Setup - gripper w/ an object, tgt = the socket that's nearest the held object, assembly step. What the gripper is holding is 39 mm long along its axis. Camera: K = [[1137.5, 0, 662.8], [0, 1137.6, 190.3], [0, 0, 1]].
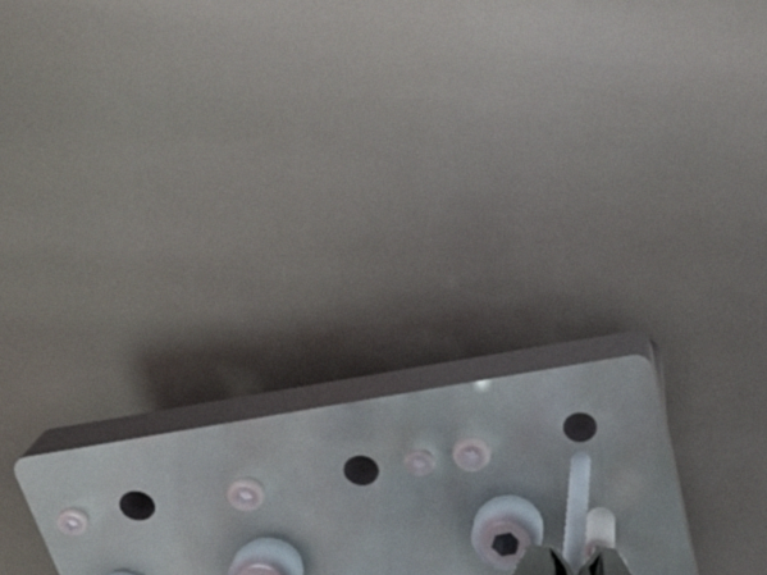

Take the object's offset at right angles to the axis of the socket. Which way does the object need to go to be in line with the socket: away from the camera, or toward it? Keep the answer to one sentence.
It needs to go toward the camera.
